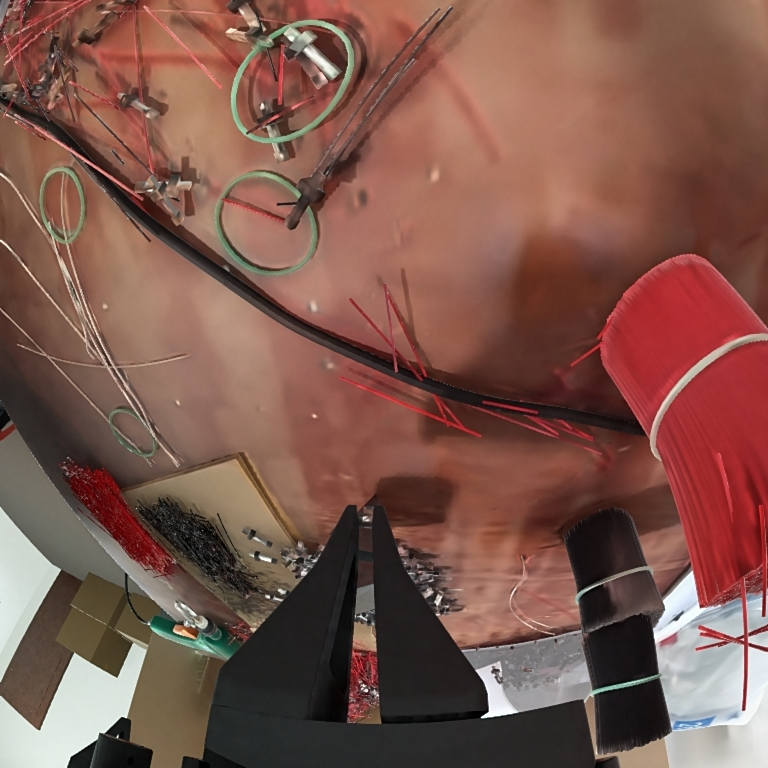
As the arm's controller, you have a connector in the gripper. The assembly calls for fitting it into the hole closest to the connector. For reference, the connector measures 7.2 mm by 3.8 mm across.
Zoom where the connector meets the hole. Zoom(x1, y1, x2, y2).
zoom(270, 450, 410, 590)
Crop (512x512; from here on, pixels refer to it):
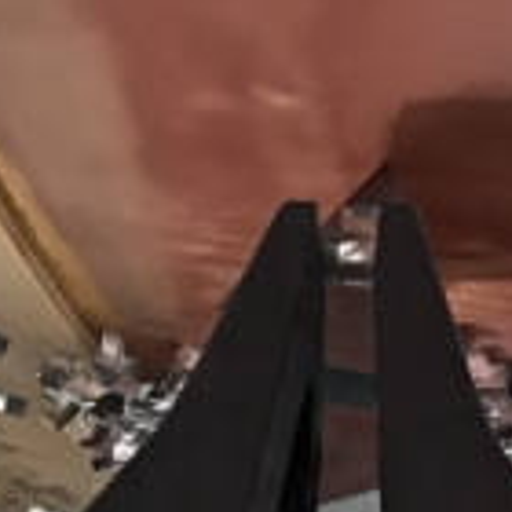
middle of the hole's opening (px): (339, 386)
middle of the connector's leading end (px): (350, 279)
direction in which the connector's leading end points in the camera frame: [-0.09, 0.60, 0.80]
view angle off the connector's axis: 16°
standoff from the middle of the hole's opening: 23.0 mm
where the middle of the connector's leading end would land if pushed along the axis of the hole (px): (338, 387)

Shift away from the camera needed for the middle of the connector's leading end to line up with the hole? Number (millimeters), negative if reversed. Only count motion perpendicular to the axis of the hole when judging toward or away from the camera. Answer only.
0.2

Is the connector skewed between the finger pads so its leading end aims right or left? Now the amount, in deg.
6° left

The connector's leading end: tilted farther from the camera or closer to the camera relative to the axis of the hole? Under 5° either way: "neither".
farther

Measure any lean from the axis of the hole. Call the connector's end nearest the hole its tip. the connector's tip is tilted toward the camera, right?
no
